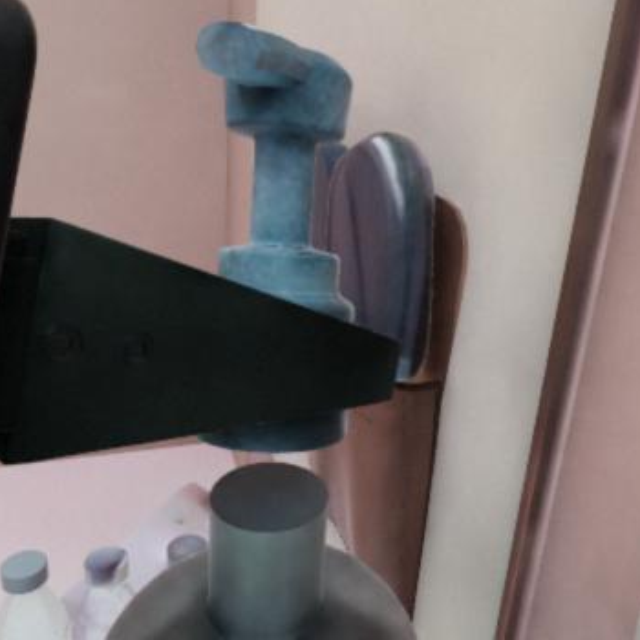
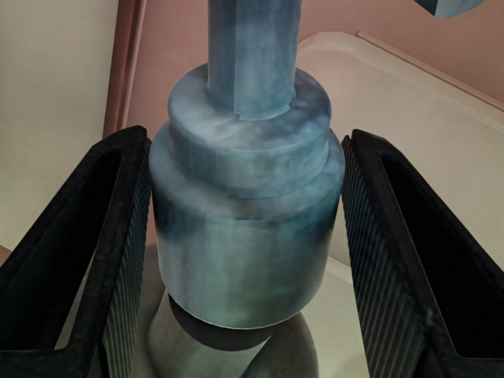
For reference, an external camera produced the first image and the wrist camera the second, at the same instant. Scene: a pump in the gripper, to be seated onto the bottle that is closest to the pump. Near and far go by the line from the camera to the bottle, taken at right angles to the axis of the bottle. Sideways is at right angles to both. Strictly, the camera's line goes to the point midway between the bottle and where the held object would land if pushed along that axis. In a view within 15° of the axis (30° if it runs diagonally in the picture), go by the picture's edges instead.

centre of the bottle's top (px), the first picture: (270,494)
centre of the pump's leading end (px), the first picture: (270,433)
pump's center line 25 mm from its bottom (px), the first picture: (277,306)
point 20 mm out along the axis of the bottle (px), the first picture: (273,406)
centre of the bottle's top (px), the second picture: (227,293)
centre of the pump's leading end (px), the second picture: (242,260)
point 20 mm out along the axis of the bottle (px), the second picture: (254,244)
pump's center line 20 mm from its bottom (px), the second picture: (246,179)
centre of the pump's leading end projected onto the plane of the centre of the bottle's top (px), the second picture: (224,292)
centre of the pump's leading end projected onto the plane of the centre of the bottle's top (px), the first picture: (268,493)

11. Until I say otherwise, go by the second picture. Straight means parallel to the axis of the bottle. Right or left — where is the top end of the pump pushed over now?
It is pushed over to the left.

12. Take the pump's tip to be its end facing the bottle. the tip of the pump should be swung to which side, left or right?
left

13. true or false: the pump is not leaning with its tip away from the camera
true
